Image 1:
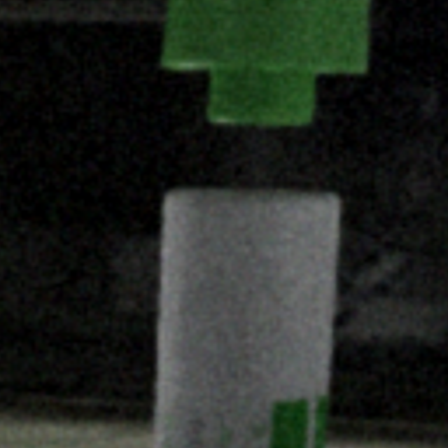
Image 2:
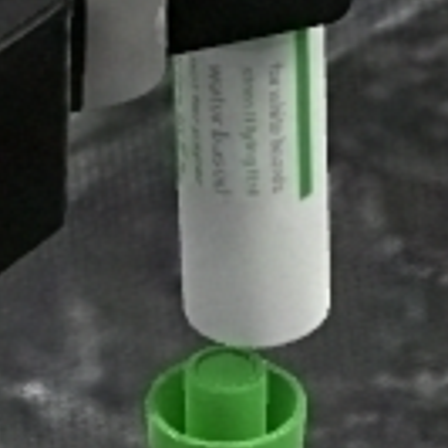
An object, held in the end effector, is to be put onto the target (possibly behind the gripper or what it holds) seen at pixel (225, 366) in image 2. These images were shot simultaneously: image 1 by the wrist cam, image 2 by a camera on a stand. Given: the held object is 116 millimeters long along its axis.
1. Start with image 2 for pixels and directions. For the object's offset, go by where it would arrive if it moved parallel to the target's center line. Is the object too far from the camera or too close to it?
Too far from the camera, by 2 mm.
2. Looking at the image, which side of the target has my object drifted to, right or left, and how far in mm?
Right, 4 mm
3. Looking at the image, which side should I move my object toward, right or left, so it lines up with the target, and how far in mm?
Left, 4 mm
